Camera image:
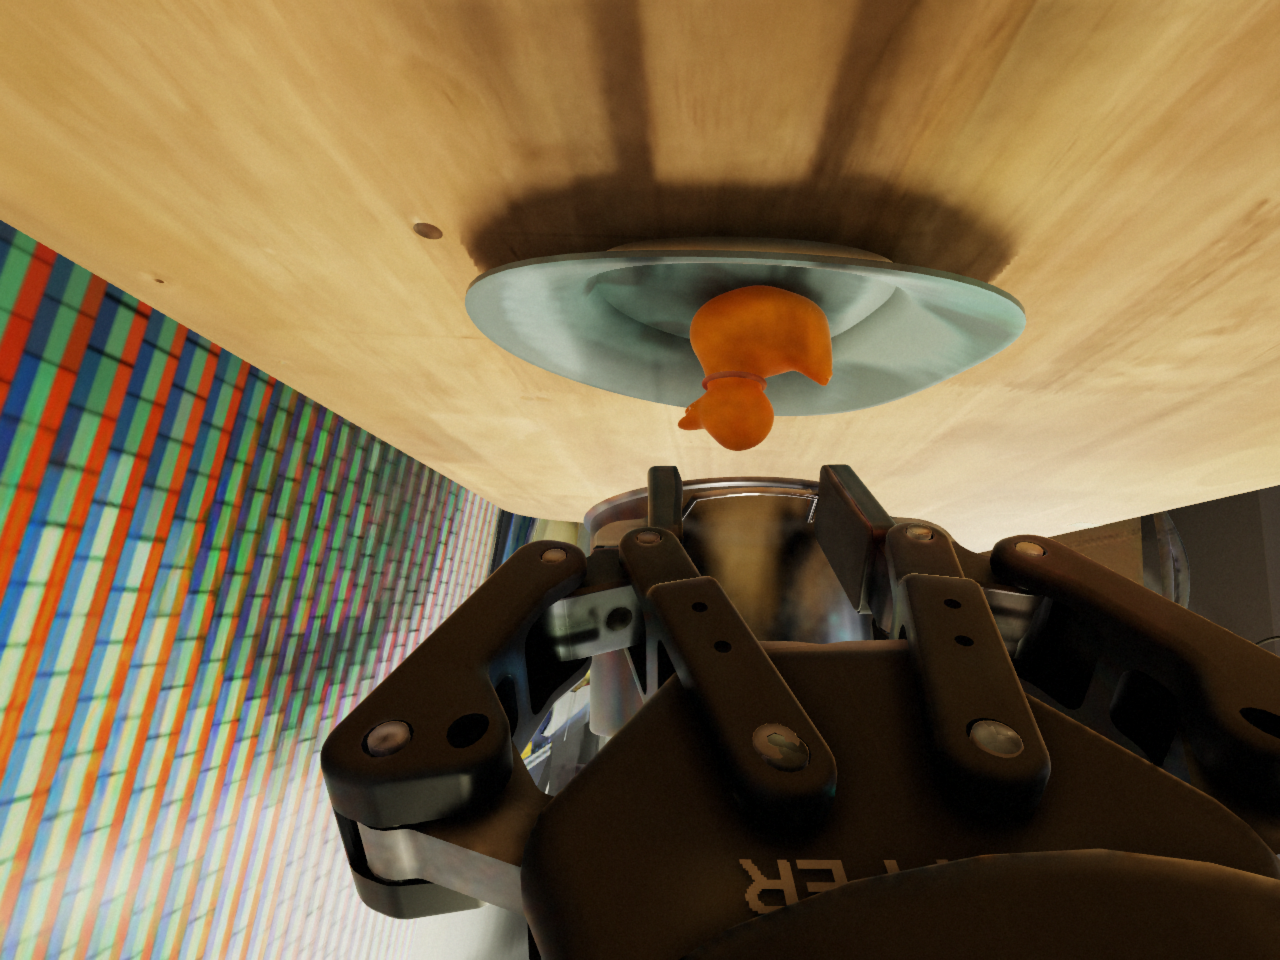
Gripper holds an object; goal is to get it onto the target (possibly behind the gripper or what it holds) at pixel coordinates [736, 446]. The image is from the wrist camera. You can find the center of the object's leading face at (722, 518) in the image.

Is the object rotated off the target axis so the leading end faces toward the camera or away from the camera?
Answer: away
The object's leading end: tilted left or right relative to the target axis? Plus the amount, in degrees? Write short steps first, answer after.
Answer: Leading end at (722, 518)
20 mm back along its center line: (725, 576)
If it were straight, that would be at (718, 576)
The difference has a component of 7.0 px right
At about 2.99 px/mm, that's 7.0 / 2.99 = 2.3 mm
Its rear end leans asin(2.3 / 20) = 7° that way, so its leading end points left
Final answer: left, 7 degrees
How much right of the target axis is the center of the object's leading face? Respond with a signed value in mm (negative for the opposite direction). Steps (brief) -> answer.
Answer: Leading end at (722, 518), target at (736, 446)
Gap along the axis ≈ 23.0 mm
Pushed straight on, it lands at (726, 454)
Its miss has a component of 9.6 px left
Scale that way ≈ 2.94 px/mm
Offset = 9.6 / 2.94 = 3.3 mm
Final answer: -3.3
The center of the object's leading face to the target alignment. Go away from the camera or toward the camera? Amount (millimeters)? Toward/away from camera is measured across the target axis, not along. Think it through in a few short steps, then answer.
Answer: Leading end at (722, 518), target at (736, 446)
Gap along the axis ≈ 23.0 mm
Pushed straight on, it lands at (726, 454)
Its miss has a component of 8.5 px away from the camera
Scale that way ≈ 0.75 px/mm
Offset = 8.5 / 0.75 = 11.3 mm
Final answer: toward, 11.3 mm
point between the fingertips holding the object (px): (745, 496)
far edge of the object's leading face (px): (722, 547)
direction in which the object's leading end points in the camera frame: [-0.02, -0.95, 0.31]
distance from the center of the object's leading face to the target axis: 11.7 mm
